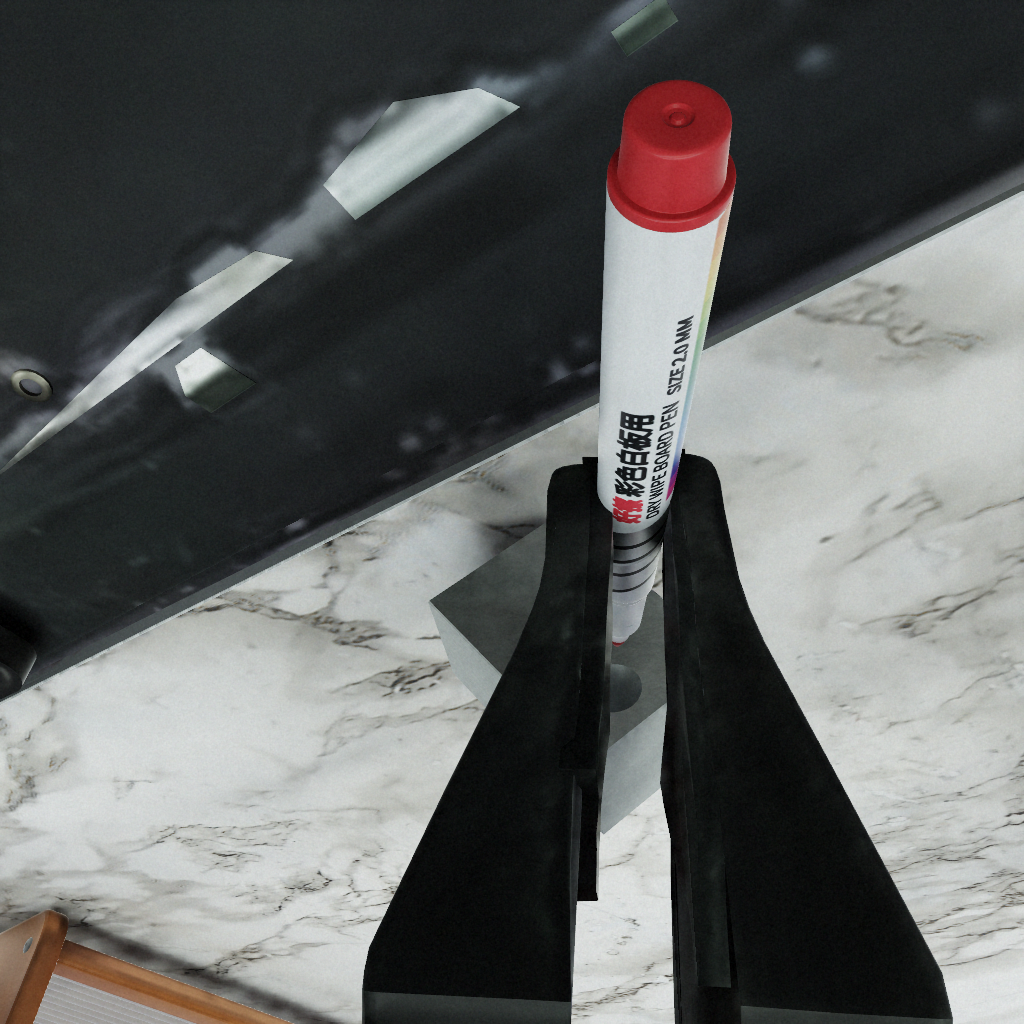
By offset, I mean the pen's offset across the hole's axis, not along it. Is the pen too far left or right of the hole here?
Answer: right
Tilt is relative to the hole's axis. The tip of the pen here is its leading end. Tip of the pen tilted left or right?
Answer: Left
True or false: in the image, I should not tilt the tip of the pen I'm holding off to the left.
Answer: True
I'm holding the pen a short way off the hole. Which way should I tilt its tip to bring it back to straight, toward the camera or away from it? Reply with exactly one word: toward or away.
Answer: toward
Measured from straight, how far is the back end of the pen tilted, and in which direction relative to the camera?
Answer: 20°, toward the camera
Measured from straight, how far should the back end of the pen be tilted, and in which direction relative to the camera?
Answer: 20°, away from the camera
